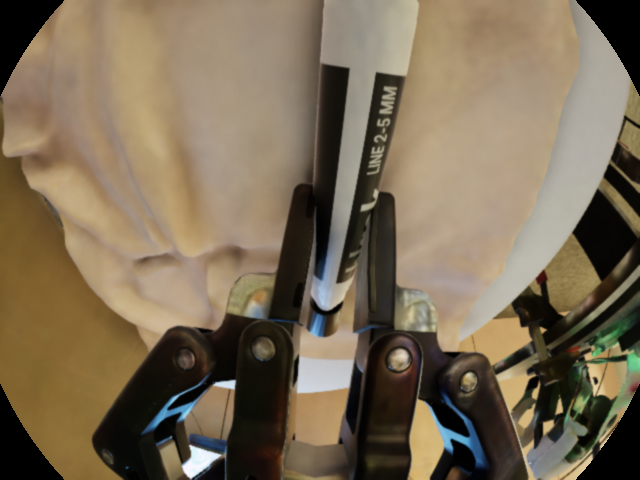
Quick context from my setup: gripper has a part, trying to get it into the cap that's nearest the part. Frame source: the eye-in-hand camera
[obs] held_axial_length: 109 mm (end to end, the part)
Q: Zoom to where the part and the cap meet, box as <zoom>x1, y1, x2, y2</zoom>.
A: <zoom>260, 220, 400, 360</zoom>
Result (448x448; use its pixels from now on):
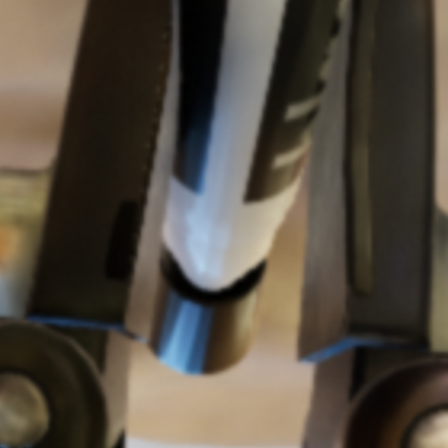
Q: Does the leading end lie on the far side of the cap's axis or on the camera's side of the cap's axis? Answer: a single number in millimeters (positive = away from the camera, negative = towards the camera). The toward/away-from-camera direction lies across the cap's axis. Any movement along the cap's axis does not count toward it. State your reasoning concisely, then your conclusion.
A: Leading end at (211, 264), cap at (212, 255)
Gap along the axis ≈ 0.5 mm
Pushed straight in, it lands at (211, 266)
Its miss has a component of 11.1 px towards the camera
Scale that way ≈ 6.01 px/mm
Offset = 11.1 / 6.01 = 1.8 mm
Answer: -1.8
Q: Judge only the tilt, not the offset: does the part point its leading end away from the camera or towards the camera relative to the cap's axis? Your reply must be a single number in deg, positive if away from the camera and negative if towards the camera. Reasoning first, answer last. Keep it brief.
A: Leading end at (211, 264)
30 mm back along its center line: (235, 132)
If it were straight, that would be at (237, 130)
The difference has a component of 2.8 px towards the camera
At about 6.92 px/mm, that's 2.8 / 6.92 = 0.4 mm
Its rear end leans asin(0.4 / 30) = 1° that way, so its leading end points away from the camera
Answer: 1
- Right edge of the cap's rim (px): (263, 265)
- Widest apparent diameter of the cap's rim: 102 px
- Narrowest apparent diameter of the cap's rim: 87 px
